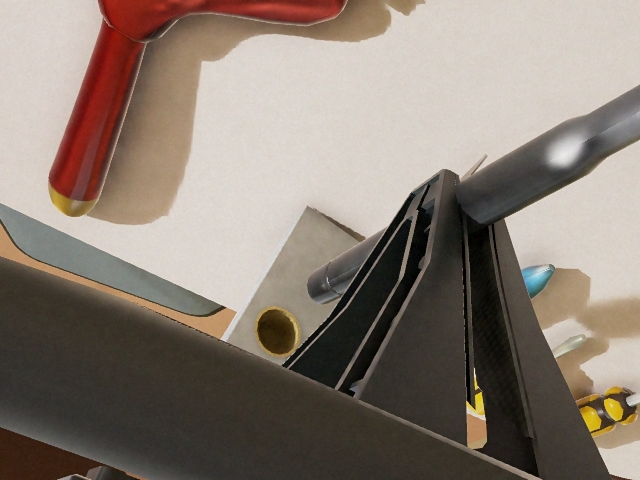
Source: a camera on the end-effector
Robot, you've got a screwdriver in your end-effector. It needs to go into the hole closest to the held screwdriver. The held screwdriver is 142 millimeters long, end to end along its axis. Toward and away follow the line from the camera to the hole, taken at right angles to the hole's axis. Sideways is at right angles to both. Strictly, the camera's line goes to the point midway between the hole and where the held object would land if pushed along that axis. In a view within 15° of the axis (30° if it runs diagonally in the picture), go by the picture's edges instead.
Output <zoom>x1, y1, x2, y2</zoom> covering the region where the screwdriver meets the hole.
<zoom>220, 230, 400, 410</zoom>
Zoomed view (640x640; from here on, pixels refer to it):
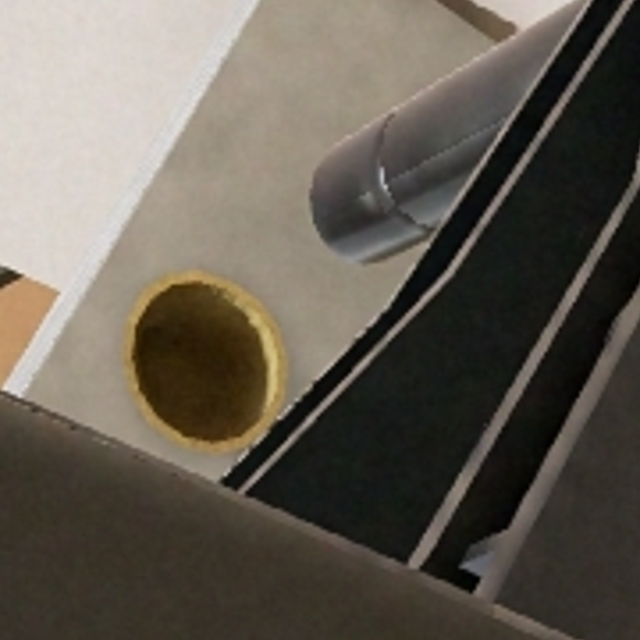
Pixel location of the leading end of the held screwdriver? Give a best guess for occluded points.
[358, 203]
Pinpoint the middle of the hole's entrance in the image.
[205, 361]
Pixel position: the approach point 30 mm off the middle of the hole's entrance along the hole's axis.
[352, 222]
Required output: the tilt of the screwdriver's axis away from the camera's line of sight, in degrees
30
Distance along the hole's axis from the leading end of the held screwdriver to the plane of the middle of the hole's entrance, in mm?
29 mm
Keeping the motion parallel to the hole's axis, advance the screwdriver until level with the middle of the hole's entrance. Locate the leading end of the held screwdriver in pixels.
[218, 337]
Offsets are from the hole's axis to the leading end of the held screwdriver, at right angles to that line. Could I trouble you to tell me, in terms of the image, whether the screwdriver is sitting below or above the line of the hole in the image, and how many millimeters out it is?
Above, 1 mm
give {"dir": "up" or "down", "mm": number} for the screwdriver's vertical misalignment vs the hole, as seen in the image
{"dir": "up", "mm": 1}
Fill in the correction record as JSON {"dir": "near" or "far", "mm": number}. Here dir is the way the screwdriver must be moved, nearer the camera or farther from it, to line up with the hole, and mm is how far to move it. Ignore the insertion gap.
{"dir": "near", "mm": 3}
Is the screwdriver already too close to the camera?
No
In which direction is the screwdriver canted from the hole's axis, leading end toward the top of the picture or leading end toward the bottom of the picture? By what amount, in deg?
8° up
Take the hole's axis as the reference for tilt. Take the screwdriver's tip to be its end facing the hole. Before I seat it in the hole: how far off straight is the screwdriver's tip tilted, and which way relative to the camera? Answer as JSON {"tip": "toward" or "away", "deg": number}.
{"tip": "away", "deg": 10}
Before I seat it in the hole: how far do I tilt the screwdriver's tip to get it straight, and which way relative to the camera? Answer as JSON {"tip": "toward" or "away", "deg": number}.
{"tip": "toward", "deg": 10}
